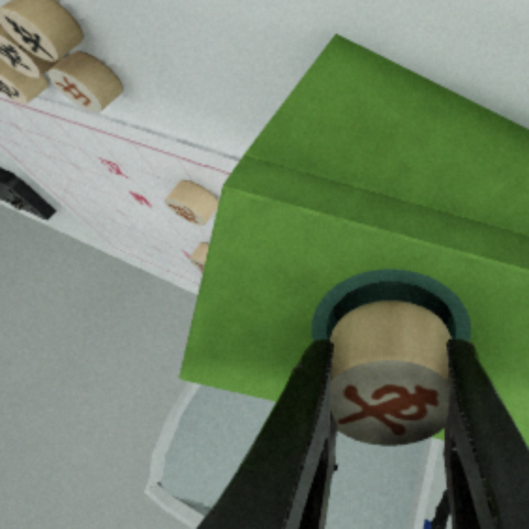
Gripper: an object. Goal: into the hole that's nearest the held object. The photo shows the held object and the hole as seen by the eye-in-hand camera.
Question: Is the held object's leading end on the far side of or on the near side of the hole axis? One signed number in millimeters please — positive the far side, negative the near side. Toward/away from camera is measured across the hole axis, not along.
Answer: -1
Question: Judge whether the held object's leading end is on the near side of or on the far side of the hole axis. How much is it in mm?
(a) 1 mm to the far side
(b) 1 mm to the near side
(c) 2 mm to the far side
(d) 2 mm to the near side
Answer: b
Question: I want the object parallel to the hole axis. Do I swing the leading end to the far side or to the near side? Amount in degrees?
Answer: far side, 4°
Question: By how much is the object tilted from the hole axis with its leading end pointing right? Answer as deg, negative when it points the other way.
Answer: -1
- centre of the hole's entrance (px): (391, 332)
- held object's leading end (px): (390, 341)
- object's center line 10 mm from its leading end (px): (389, 392)
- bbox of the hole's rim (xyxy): [326, 282, 455, 379]
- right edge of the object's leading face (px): (451, 342)
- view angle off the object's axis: 54°
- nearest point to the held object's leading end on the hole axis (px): (390, 344)
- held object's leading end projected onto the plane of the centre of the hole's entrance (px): (391, 329)
